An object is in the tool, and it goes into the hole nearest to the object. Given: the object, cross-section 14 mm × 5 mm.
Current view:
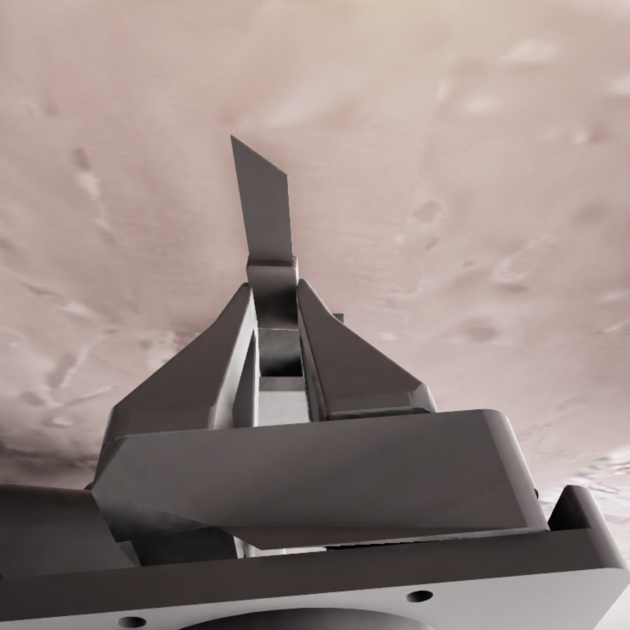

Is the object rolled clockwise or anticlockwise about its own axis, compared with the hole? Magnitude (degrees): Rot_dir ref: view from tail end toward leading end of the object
2.5° clockwise

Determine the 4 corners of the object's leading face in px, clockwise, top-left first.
(257, 317), (301, 318), (300, 331), (256, 329)

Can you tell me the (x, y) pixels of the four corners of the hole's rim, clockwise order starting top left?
(256, 350), (312, 350), (312, 376), (254, 376)

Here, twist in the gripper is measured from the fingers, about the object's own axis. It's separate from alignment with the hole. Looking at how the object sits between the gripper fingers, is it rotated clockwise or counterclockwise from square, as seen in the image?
Clockwise

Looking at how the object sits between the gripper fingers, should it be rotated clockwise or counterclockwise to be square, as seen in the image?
Counterclockwise

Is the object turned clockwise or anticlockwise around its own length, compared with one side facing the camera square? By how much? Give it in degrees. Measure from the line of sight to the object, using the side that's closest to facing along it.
10.6° clockwise

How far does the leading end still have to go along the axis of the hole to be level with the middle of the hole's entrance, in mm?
18.5 mm

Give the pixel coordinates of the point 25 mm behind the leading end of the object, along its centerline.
(272, 272)

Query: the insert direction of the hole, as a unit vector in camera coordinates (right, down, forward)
[0.02, 0.60, 0.80]

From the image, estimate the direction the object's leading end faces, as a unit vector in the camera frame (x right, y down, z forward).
[0.02, 0.60, 0.80]

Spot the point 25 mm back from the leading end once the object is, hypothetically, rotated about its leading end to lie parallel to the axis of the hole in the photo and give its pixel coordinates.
(272, 272)

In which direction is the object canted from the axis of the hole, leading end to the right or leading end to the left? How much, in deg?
0.0°

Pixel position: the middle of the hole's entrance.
(283, 363)

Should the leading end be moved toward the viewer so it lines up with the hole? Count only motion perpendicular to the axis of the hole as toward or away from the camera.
yes

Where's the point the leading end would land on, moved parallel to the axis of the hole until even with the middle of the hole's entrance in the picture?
(282, 355)
